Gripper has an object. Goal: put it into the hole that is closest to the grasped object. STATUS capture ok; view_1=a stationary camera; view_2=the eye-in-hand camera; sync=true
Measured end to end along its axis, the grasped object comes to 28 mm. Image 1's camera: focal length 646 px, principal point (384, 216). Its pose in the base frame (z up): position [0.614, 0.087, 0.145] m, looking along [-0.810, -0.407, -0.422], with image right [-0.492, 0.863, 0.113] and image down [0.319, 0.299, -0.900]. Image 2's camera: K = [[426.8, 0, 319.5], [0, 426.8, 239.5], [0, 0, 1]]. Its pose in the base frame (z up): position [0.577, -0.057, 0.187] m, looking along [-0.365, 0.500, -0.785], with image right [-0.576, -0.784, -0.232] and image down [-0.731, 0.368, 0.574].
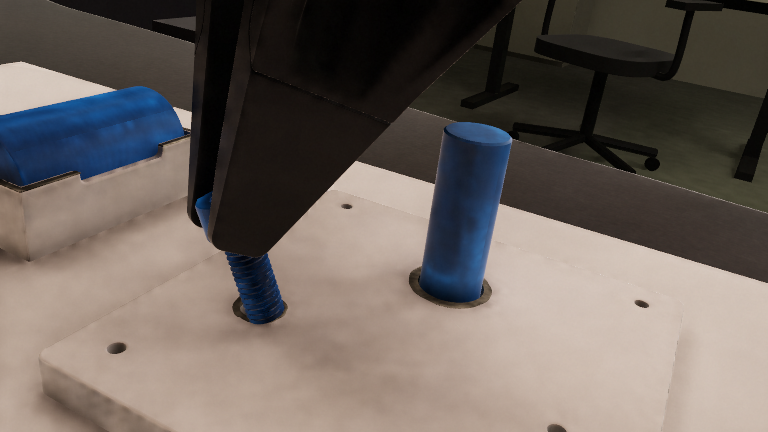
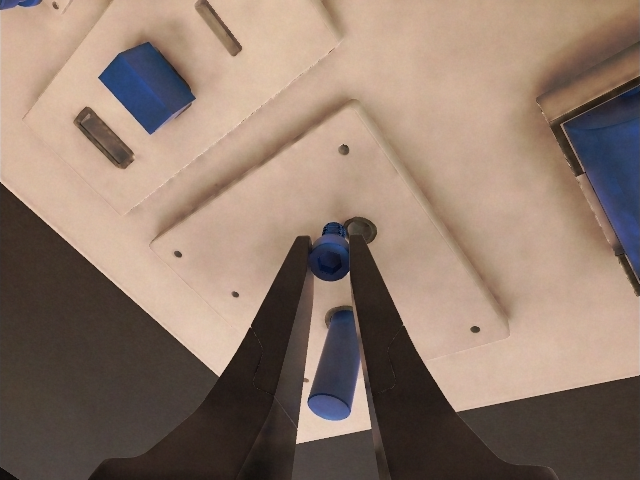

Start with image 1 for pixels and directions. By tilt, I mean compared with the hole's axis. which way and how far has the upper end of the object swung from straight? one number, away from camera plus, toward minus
+4°

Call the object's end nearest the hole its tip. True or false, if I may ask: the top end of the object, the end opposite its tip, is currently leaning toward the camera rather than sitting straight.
False

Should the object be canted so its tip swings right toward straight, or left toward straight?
Left

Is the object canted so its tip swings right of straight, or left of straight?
Right

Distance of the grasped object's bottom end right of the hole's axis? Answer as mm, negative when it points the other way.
1.5

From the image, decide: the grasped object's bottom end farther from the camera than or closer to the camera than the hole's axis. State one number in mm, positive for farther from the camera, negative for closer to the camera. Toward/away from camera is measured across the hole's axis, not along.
-8.5

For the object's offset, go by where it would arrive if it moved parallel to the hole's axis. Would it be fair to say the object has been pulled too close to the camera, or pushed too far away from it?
pulled
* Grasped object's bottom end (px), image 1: (266, 313)
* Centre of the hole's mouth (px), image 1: (260, 307)
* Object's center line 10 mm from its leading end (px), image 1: (252, 273)
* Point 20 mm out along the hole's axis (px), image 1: (263, 229)
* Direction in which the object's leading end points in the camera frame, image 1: [0.21, 0.89, 0.40]
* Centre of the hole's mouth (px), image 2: (359, 231)
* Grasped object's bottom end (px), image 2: (334, 232)
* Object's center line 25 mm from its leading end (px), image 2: (330, 258)
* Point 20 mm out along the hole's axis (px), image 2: (349, 265)
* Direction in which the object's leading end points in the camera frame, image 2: [0.07, -0.33, 0.94]
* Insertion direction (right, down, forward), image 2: [0.23, -0.57, 0.79]
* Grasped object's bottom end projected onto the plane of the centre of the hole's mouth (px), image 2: (336, 226)
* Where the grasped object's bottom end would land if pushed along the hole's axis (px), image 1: (265, 329)
